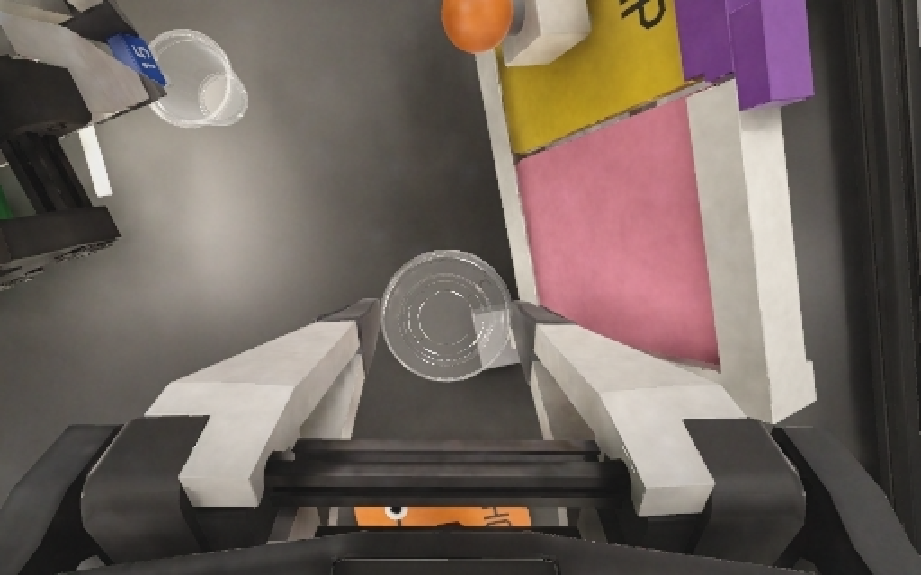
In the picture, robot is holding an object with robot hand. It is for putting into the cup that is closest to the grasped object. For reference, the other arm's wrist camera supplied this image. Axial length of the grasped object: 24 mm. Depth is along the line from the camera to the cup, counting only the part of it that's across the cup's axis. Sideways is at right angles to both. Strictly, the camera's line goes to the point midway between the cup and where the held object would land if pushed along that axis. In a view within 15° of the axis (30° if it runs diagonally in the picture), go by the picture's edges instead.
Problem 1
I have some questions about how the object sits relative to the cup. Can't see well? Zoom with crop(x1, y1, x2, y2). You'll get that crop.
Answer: crop(110, 0, 310, 200)
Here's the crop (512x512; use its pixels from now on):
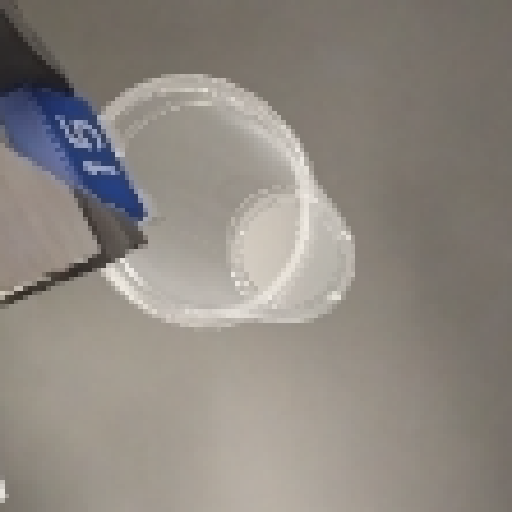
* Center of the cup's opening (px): (193, 201)
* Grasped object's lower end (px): (142, 175)
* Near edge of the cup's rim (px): (288, 253)
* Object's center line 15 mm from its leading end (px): (80, 163)
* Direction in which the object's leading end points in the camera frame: [0.08, -0.31, 0.95]
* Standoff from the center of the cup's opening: 0.003 m
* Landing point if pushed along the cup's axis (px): (153, 181)
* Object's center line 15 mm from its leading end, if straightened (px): (85, 144)

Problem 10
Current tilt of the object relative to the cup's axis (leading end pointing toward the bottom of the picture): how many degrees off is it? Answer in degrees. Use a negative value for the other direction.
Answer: -11.7

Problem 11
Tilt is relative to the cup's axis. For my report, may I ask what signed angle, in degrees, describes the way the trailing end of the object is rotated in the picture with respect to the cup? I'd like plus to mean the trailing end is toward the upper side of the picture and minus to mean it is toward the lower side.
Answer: -11.7°

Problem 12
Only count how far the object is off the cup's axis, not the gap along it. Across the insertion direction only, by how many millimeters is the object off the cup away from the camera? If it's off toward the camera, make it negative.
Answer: +8 mm

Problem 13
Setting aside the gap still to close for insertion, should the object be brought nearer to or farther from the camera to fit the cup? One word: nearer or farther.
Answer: nearer

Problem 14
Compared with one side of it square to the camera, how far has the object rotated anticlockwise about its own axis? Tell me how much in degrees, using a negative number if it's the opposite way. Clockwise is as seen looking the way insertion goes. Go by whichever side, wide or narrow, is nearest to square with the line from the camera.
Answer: 32.2
